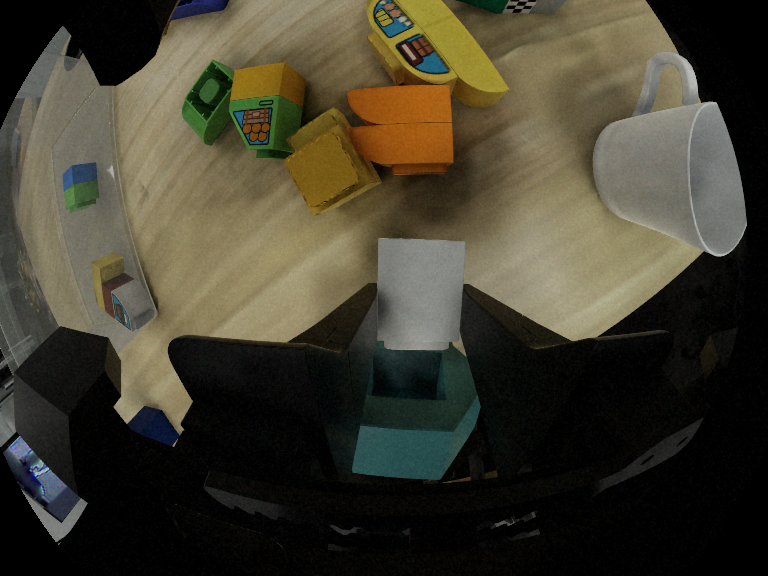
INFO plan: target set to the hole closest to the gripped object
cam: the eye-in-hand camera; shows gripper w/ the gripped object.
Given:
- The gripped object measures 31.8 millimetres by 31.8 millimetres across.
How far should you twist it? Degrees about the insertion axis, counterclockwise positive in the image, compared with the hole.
-5
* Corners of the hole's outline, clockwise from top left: x=373, y=348, x=441, y=352, x=446, y=400, x=360, y=394
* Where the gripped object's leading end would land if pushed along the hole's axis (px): x=412, y=367
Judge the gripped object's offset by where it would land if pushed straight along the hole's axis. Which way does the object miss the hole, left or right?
right
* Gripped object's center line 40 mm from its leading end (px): x=418, y=246
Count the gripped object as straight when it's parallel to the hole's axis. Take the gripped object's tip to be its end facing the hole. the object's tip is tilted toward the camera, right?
yes
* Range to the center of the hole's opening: 13.2 cm
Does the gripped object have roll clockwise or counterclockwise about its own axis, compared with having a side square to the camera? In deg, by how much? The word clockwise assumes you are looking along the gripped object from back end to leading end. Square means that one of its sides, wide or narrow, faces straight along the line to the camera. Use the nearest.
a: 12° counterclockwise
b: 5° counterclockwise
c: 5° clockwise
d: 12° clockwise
b
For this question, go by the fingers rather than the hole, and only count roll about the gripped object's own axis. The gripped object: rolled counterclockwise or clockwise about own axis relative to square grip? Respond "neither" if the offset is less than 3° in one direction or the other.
neither
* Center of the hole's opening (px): x=405, y=372
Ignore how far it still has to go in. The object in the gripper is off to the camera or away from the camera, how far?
Away from the camera, 4 mm.
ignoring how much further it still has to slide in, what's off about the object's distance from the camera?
it's too far
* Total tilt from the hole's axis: 11°
